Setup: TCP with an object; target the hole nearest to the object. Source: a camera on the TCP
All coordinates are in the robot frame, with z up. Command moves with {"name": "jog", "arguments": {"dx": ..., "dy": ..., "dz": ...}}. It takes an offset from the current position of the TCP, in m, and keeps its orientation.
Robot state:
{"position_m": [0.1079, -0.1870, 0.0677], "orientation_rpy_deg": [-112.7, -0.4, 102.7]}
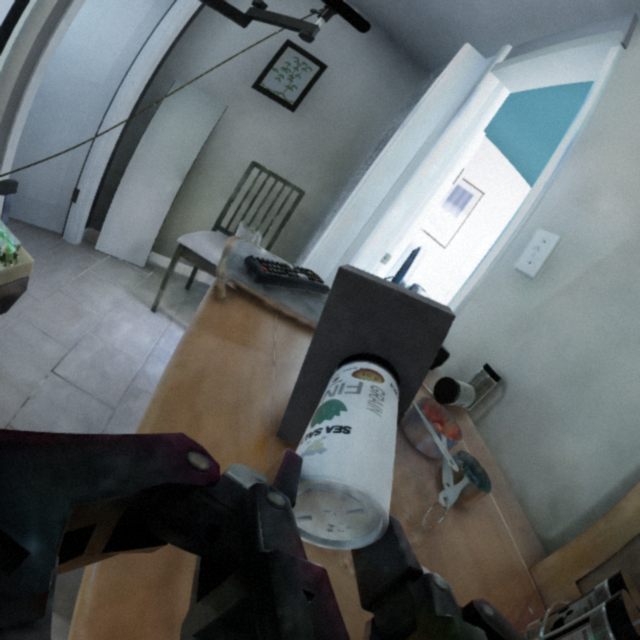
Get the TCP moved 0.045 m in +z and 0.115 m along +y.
{"name": "jog", "arguments": {"dx": 0.0000, "dy": 0.1150, "dz": 0.0450}}
